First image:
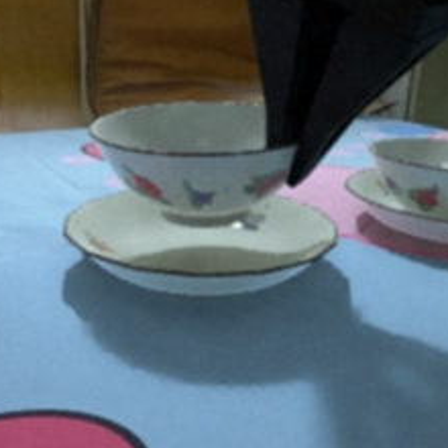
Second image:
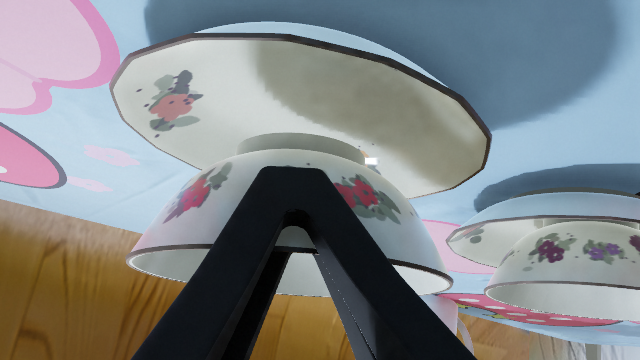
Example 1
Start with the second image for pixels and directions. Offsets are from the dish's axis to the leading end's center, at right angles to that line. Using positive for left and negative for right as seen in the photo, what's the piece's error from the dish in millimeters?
-1.0 mm
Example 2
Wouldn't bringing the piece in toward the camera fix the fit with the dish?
No
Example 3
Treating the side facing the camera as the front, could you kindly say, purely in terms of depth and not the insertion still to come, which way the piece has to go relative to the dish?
Toward the back
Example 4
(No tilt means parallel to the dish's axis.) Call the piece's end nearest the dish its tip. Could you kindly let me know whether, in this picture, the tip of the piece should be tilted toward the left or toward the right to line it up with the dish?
The tip should be tilted toward the right.
